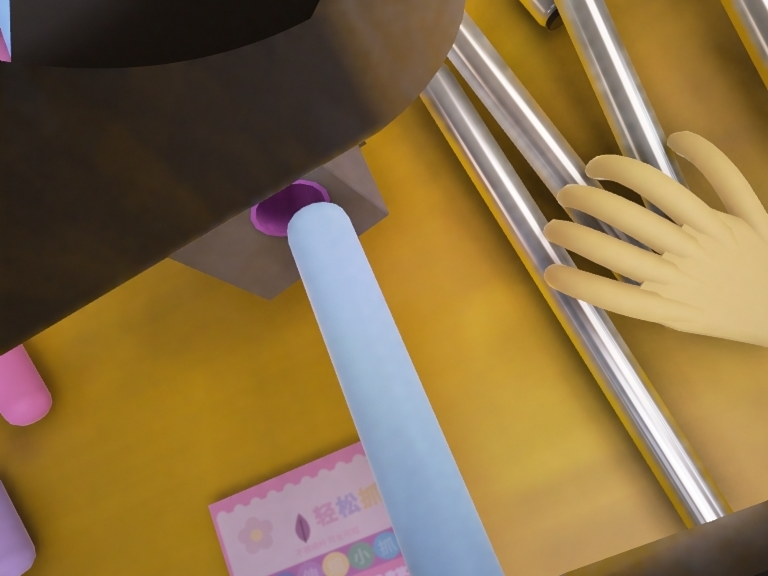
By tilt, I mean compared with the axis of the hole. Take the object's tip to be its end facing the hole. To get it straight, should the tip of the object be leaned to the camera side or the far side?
Lean it 3° to the far side.
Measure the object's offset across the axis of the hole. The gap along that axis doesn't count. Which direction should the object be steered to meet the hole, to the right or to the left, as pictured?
It should be steered to the left.
